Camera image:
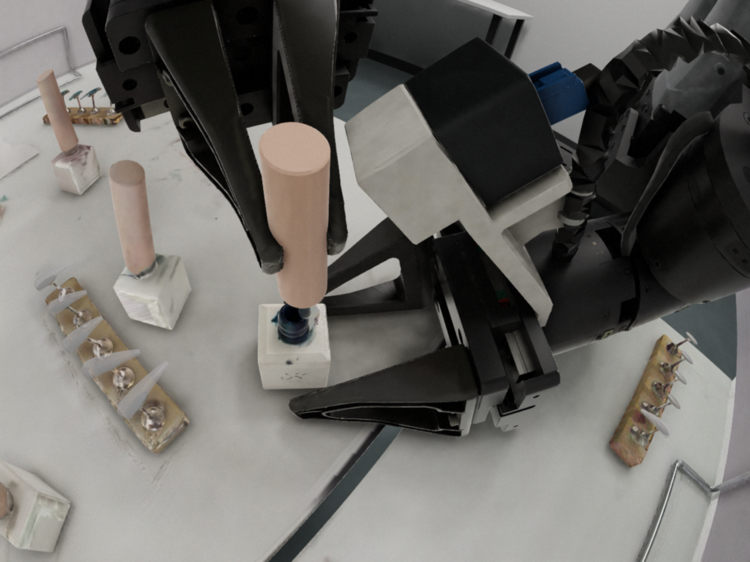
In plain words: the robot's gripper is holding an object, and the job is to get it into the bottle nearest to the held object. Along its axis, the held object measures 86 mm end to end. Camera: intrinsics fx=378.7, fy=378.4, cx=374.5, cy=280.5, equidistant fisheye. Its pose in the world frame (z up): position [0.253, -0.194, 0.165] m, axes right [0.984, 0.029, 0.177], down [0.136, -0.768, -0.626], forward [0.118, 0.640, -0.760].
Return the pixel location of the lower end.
[305, 314]
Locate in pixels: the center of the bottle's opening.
[293, 313]
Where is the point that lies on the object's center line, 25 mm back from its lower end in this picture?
[302, 286]
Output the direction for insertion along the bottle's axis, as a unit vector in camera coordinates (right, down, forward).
[-0.18, 0.63, 0.76]
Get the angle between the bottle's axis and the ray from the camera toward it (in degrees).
34°
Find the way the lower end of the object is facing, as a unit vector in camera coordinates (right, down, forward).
[-0.14, 0.44, 0.89]
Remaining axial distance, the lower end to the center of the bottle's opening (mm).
3.3 mm
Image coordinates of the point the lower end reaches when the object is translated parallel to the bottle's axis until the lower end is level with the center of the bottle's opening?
[305, 319]
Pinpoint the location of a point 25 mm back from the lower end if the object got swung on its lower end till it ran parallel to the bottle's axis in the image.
[307, 271]
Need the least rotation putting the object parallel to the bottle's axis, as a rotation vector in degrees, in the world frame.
[-13, 2, 0]
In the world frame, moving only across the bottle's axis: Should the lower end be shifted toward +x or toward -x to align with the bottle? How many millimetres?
-x, 4.9 mm
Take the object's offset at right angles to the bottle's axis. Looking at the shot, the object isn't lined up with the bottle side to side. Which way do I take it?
Left
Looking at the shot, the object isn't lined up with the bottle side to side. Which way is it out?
Right
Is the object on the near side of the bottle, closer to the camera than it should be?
Yes
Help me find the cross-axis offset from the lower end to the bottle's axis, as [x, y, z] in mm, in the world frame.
[-4.9, 2.1, 0.0]
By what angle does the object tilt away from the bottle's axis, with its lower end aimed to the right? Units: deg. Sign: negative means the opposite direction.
3
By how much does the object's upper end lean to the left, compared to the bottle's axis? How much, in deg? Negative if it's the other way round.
3
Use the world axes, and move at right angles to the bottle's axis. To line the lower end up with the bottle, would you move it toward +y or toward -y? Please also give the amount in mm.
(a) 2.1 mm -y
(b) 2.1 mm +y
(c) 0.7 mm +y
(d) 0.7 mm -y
b
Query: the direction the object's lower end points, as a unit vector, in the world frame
[0.03, 0.22, -0.97]
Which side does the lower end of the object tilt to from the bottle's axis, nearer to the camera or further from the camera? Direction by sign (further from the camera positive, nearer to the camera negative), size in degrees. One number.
13
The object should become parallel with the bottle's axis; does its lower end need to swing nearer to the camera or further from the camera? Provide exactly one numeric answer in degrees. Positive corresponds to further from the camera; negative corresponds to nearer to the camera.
-13
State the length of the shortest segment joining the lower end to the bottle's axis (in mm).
5.3 mm
